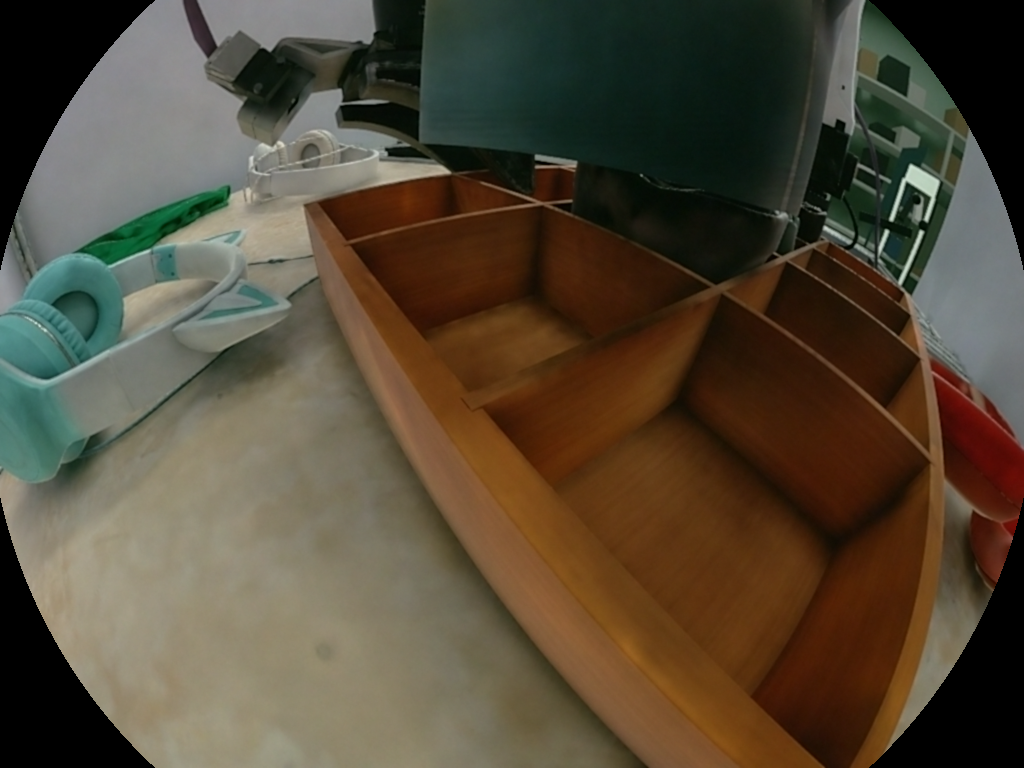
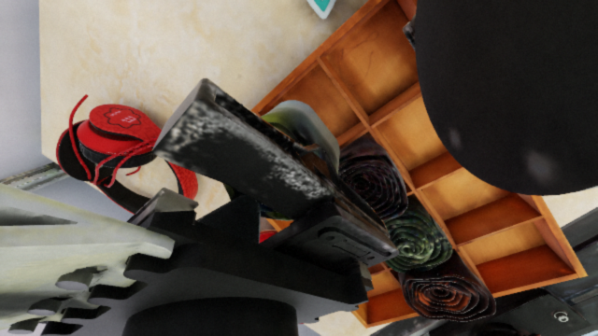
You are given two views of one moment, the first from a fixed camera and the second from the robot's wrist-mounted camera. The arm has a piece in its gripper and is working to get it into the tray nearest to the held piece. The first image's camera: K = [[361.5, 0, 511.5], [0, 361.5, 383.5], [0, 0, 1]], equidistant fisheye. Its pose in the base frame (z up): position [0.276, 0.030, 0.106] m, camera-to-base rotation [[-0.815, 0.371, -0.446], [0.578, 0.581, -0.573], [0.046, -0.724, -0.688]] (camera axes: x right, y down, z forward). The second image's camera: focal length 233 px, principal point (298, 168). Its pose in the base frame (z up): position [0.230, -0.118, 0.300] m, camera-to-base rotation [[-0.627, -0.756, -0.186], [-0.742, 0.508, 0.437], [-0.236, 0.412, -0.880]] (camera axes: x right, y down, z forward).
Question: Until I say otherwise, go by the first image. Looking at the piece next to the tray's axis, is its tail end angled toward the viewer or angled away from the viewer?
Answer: Away
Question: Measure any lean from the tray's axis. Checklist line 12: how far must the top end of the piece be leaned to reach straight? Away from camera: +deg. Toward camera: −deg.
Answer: -4°
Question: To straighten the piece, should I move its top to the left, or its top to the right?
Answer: Top to the left
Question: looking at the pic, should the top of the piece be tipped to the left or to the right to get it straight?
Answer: left
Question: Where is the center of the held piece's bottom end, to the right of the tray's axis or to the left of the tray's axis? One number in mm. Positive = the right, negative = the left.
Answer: 21
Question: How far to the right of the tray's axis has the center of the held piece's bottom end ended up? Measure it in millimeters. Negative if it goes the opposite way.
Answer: 21
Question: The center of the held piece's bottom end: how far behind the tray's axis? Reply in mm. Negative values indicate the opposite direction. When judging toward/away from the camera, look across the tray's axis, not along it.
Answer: -9
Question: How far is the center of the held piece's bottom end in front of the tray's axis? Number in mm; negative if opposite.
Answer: 9
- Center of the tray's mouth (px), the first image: (523, 254)
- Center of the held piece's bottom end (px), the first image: (619, 160)
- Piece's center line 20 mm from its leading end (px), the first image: (632, 80)
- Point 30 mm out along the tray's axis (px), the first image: (530, 151)
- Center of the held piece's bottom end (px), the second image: (292, 148)
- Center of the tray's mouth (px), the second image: (310, 120)
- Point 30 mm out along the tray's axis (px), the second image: (303, 127)
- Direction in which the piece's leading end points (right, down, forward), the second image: [0.18, -0.45, 0.88]
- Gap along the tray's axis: 32 mm
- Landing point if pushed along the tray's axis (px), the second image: (299, 138)
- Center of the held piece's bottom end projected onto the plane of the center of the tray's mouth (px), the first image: (598, 279)
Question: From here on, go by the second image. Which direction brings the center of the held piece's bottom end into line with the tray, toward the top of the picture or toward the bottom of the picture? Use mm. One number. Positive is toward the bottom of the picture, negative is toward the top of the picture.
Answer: -20
